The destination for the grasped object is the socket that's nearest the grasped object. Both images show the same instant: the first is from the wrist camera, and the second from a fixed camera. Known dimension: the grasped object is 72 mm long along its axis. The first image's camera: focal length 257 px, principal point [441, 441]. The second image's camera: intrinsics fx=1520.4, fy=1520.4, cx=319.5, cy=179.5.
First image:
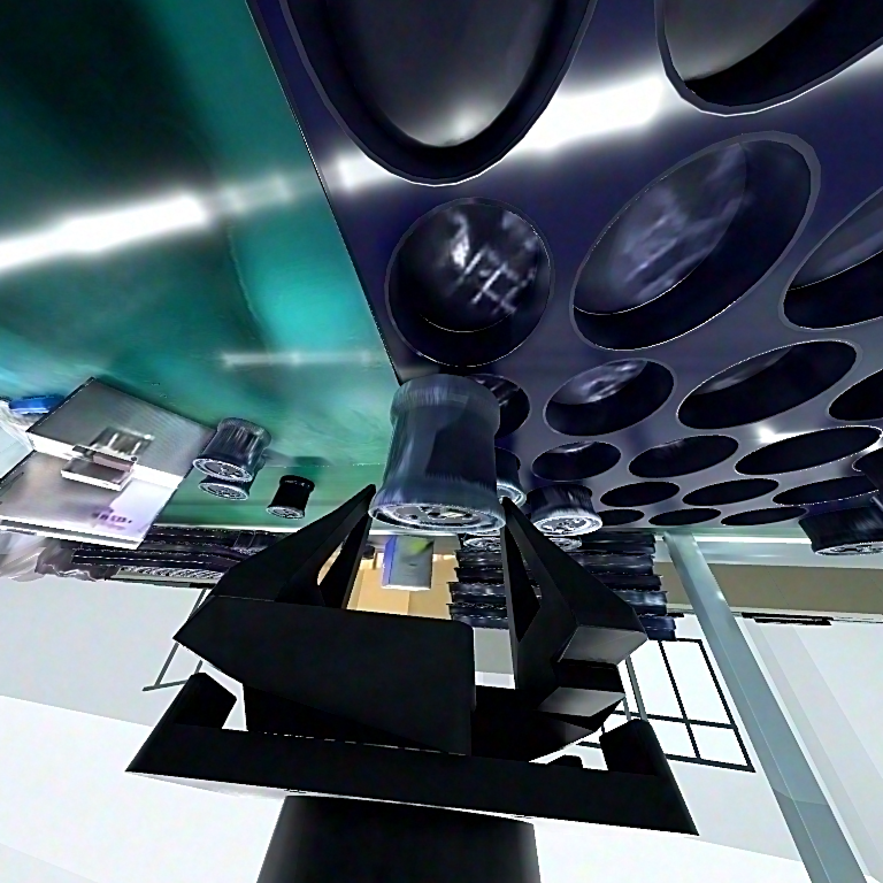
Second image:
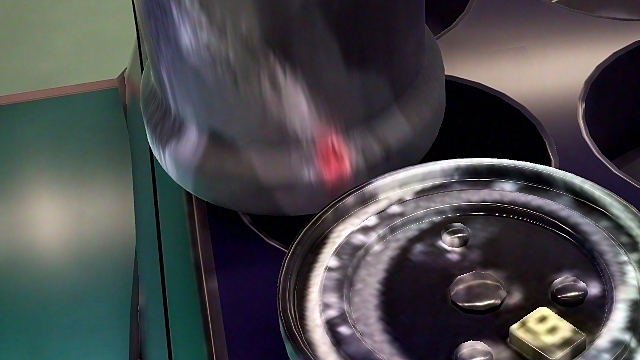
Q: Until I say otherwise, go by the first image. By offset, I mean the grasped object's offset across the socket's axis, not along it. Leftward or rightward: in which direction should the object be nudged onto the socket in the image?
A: Rightward

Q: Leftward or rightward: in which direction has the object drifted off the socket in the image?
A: Leftward

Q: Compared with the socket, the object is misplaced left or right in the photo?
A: Left

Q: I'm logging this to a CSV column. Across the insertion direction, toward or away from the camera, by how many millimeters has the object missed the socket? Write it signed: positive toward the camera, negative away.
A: 12.6

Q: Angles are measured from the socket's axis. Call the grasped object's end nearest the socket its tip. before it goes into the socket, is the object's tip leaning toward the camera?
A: yes

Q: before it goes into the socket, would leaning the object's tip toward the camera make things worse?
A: yes
